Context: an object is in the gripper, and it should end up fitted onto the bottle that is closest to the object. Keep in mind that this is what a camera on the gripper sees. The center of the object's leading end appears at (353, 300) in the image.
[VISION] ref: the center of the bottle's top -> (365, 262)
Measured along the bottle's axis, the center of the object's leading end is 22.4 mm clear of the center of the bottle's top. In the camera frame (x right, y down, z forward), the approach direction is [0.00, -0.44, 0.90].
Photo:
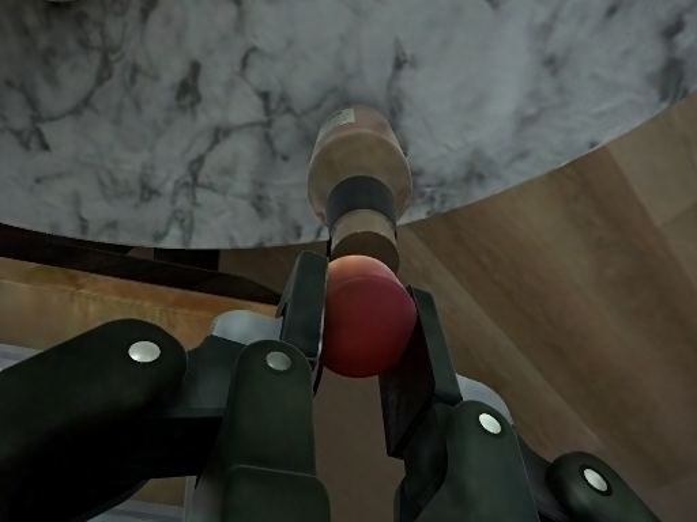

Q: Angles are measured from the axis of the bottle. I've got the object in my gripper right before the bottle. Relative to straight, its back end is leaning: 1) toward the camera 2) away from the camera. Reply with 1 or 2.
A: 1
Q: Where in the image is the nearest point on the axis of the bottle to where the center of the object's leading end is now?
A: (367, 300)
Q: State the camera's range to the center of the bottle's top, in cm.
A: 14.0 cm
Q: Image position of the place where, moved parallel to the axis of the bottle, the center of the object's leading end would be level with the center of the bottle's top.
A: (352, 262)
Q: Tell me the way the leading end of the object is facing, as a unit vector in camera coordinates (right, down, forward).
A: [-0.12, -0.26, 0.96]
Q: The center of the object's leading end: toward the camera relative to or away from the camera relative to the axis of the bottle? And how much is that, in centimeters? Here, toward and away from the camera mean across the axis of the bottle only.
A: toward, 0.02 cm
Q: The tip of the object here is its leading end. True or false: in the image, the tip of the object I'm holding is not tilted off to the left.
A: False
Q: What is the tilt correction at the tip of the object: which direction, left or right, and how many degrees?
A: Right, 7°
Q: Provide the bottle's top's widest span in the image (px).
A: 70 px
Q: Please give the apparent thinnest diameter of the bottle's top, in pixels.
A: 62 px
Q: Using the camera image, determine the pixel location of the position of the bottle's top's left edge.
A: (329, 264)
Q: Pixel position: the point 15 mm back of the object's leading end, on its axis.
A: (362, 323)
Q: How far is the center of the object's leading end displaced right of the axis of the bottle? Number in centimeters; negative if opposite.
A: -0.37
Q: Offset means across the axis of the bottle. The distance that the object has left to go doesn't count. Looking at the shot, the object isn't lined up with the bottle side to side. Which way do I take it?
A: Right
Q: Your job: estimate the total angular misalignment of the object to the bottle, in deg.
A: 13°
